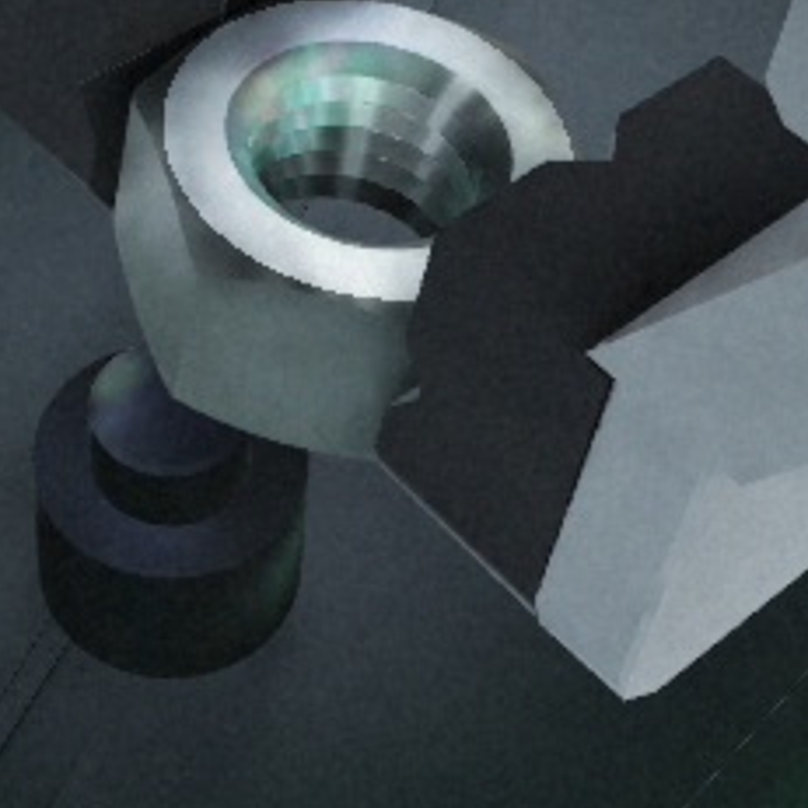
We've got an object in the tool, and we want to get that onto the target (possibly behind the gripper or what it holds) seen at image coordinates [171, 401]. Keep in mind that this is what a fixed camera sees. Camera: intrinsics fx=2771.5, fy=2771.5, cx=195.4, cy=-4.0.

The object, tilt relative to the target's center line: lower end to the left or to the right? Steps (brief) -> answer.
Lower end at (332, 294)
10 mm back along its center line: (368, 144)
If it were straight, that would be at (343, 157)
The difference has a component of 24.9 px to the right
At about 22.88 px/mm, that's 24.9 / 22.88 = 1.1 mm
Its top leans asin(1.1 / 10) = 6° that way, so its lower end points to the left
Answer: Left
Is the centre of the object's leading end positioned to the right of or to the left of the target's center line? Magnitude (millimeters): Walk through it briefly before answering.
Lower end at (332, 294), target at (171, 401)
Gap along the axis ≈ 13.0 mm
Pushed straight on, it lands at (320, 450)
Its miss has a component of 151.5 px to the right
Scale that way ≈ 19.96 px/mm
Offset = 151.5 / 19.96 = 7.6 mm
Answer: 7.6 mm right
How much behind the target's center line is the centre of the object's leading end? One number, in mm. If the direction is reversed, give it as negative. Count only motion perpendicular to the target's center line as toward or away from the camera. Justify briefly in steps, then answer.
Lower end at (332, 294), target at (171, 401)
Gap along the axis ≈ 13.0 mm
Pushed straight on, it lands at (320, 450)
Its miss has a component of 42.0 px toward the viewer
Scale that way ≈ 16.79 px/mm
Offset = 42.0 / 16.79 = 2.5 mm
Answer: -2.5
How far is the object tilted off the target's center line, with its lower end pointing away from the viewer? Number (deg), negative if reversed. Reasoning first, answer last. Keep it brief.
If it were straight, the object would be seen about 37° from end-on
It's seen about 42° from end-on
Its top leans 42 - 37 = 5° away from the viewer, so its lower end points toward the viewer
Answer: -5
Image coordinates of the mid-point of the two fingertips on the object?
(348, 298)
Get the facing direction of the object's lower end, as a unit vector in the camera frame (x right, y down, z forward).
[-0.12, 0.73, 0.67]
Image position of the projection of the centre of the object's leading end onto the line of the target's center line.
(172, 243)
